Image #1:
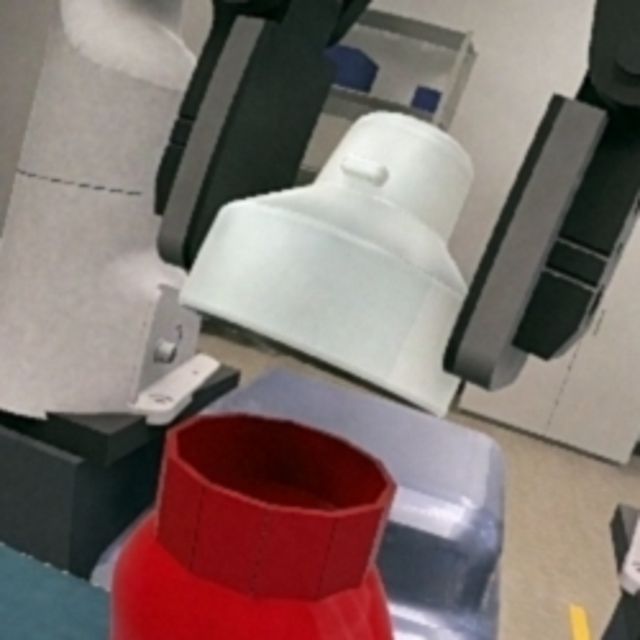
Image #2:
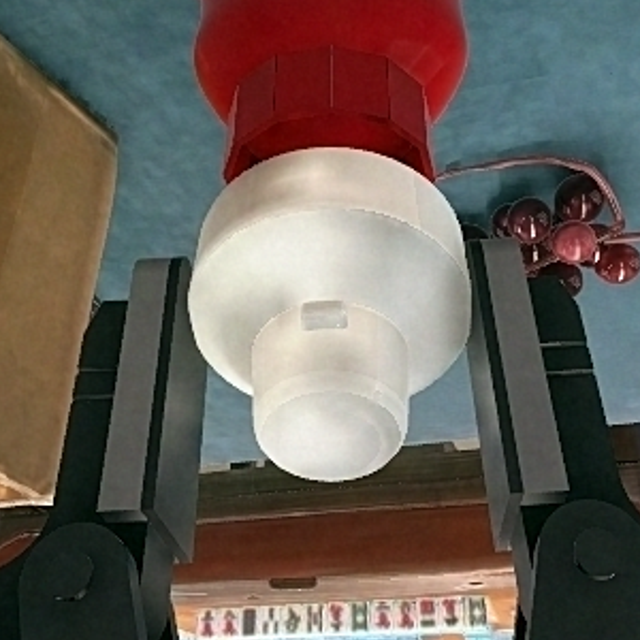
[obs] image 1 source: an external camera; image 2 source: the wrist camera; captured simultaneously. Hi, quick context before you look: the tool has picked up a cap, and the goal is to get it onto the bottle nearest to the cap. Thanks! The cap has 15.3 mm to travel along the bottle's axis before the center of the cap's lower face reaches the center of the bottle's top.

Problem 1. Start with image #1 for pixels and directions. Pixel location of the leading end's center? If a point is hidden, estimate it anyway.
[309, 360]
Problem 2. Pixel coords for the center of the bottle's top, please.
[282, 457]
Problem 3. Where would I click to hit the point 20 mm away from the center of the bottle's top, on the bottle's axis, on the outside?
[316, 328]
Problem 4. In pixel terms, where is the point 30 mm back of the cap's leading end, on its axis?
[400, 175]
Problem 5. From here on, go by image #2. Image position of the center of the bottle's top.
[328, 178]
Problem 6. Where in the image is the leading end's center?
[330, 256]
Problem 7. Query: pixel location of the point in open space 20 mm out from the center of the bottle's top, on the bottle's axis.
[328, 281]
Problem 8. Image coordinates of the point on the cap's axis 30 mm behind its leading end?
[330, 404]
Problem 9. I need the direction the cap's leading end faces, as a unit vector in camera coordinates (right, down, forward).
[0.00, -0.60, 0.80]
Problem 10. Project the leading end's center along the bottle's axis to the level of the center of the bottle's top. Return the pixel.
[331, 178]
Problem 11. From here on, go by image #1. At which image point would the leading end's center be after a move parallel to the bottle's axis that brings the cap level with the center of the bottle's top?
[284, 459]
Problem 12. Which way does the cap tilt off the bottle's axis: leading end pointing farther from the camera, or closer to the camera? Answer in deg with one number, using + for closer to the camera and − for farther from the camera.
16
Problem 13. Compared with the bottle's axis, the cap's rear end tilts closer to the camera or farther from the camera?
Farther
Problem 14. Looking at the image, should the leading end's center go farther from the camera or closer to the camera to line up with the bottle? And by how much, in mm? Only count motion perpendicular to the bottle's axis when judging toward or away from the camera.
Farther, 0.2 mm
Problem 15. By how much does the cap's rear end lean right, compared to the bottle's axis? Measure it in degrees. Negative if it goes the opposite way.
9
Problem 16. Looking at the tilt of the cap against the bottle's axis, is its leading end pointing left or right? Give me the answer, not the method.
Left
